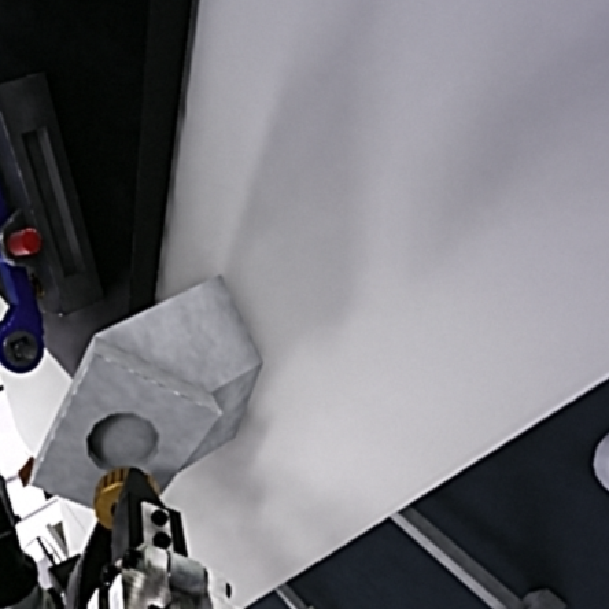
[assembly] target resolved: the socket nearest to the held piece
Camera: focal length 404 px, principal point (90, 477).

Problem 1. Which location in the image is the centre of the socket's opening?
(122, 445)
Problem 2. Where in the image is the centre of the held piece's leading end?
(127, 493)
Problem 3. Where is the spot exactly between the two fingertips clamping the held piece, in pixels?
(120, 491)
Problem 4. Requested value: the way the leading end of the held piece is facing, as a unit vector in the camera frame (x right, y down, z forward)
[0.08, -0.58, 0.81]
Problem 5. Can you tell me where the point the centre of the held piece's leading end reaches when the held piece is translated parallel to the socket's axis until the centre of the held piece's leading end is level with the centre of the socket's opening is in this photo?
(125, 469)
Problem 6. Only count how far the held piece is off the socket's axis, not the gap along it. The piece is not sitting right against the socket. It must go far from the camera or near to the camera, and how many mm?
Near to the camera, by 14 mm.
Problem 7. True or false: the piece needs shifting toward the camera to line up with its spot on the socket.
True
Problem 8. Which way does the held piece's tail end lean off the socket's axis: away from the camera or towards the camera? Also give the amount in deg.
1° towards
